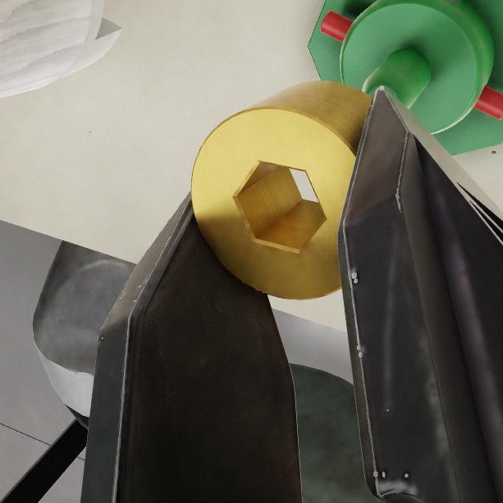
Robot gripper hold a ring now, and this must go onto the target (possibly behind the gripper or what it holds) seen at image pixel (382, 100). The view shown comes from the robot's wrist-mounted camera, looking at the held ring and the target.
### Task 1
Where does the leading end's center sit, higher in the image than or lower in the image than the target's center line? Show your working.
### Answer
Leading end at (326, 168), target at (382, 100)
Gap along the axis ≈ 26.0 mm
Pushed straight on, it lands at (376, 108)
Its miss has a component of 8.4 px down in the image
Scale that way ≈ 5.46 px/mm
Offset = 8.4 / 5.46 = 1.5 mm
=> lower
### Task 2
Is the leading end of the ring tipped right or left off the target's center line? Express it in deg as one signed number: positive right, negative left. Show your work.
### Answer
Leading end at (326, 168)
10 mm back along its center line: (299, 190)
If it were straight, that would be at (301, 198)
The difference has a component of 2.1 px left
At about 7.12 px/mm, that's 2.1 / 7.12 = 0.3 mm
Its tail end leans asin(0.3 / 10) = 2° that way, so its leading end points right
=> 2
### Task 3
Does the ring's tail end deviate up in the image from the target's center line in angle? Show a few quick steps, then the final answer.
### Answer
Leading end at (326, 168)
10 mm back along its center line: (299, 190)
If it were straight, that would be at (301, 198)
The difference has a component of 7.6 px up in the image
At about 6.54 px/mm, that's 7.6 / 6.54 = 1.2 mm
Its tail end leans asin(1.2 / 10) = 7° that way, so its leading end points down in the image
=> yes
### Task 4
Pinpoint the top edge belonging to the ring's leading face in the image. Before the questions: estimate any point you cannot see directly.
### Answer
(335, 81)
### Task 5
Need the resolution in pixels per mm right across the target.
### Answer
5.8
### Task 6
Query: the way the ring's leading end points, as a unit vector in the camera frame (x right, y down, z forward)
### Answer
[0.46, -0.30, 0.83]
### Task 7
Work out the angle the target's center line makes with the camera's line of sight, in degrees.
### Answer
25
